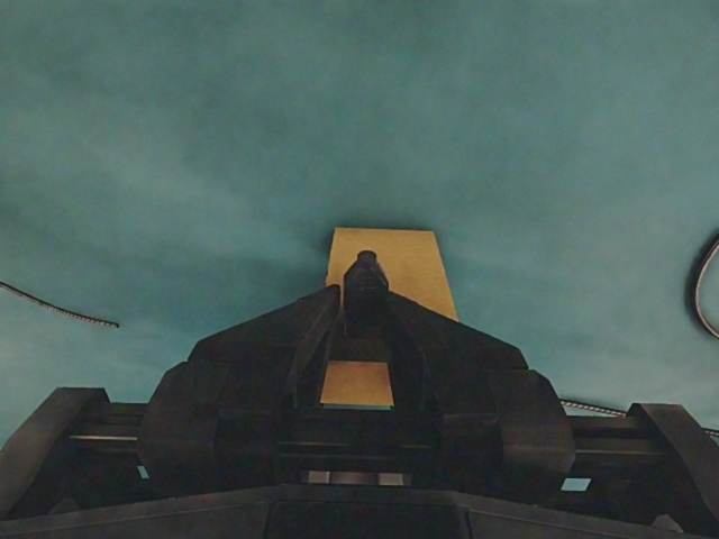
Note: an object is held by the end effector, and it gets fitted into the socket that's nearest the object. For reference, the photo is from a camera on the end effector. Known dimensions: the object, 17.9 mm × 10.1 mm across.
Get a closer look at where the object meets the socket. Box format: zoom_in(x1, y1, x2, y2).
zoom_in(290, 210, 430, 350)
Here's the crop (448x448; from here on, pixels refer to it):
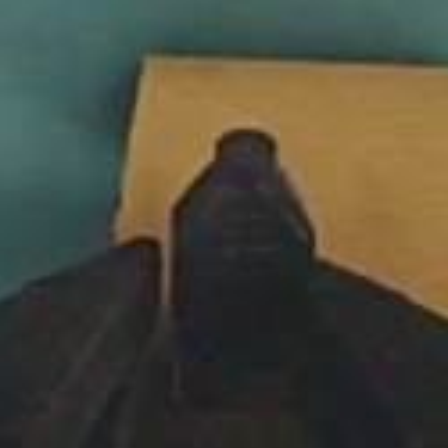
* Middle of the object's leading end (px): x=237, y=351
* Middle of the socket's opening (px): x=258, y=373
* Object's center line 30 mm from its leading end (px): x=245, y=179
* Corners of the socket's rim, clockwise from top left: x=178, y=332, x=338, y=339, x=344, y=417, x=171, y=410
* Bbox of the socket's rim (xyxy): [171, 332, 344, 417]
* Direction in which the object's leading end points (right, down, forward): [-0.03, 0.80, 0.60]
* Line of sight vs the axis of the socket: 46.4°
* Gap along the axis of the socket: 3.6 mm
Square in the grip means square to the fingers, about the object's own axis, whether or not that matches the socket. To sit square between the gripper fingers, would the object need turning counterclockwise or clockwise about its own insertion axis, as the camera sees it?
Clockwise
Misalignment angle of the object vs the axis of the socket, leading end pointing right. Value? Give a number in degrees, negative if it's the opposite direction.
0.2
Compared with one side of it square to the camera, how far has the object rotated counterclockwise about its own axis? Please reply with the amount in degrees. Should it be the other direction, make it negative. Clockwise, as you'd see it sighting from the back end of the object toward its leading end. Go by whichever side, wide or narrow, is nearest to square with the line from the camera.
11.5
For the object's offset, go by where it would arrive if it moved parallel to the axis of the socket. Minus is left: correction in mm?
3.2 mm
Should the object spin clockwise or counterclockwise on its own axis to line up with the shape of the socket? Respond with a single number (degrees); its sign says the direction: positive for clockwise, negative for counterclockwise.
10.4
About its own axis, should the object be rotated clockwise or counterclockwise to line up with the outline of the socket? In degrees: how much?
Clockwise, 10.4°
